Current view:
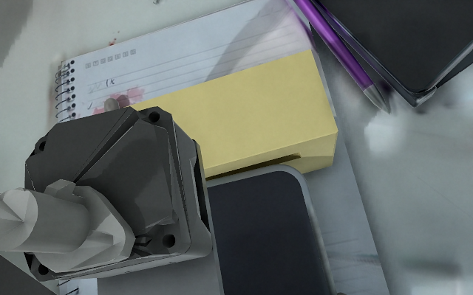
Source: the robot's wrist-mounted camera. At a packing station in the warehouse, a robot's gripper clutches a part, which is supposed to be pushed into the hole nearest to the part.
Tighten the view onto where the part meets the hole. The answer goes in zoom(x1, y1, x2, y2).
zoom(120, 35, 380, 295)
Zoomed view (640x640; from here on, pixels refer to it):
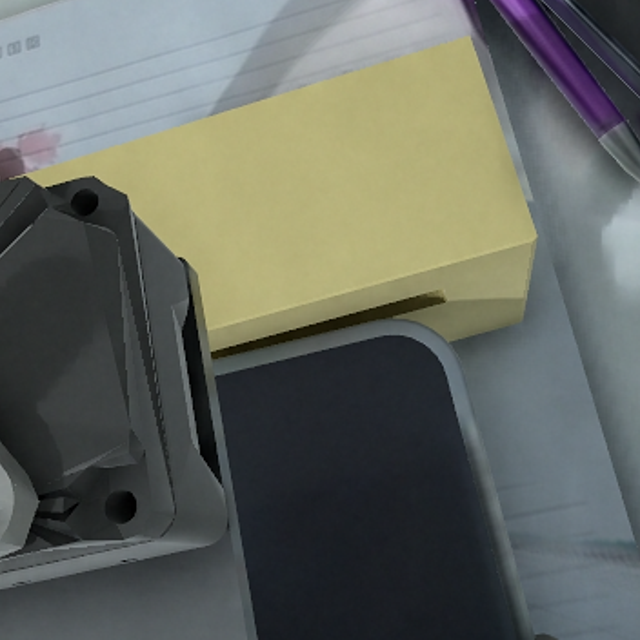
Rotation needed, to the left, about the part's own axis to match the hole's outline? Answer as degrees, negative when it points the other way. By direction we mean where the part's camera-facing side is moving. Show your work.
Across its leading end, its midline runs from (142, 380) to (407, 316)
Matched to the hole, that would run from (143, 381) to (406, 315)
So it's rolled about 1° to the right
Answer: 1
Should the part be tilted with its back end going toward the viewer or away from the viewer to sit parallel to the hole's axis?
Toward
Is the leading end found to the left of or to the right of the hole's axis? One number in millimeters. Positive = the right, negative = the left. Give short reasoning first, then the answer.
Leading end at (272, 349), hole at (272, 342)
Gap along the axis ≈ 1.6 mm
Pushed straight in, it lands at (270, 342)
Its miss has a component of 1.7 px to the left
Scale that way ≈ 4.55 px/mm
Offset = 1.7 / 4.55 = 0.4 mm
Answer: -0.4
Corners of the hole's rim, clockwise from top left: (97, 382), (444, 288), (446, 302), (118, 390)
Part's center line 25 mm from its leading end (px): (296, 462)
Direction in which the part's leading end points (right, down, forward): [-0.21, -0.94, 0.26]
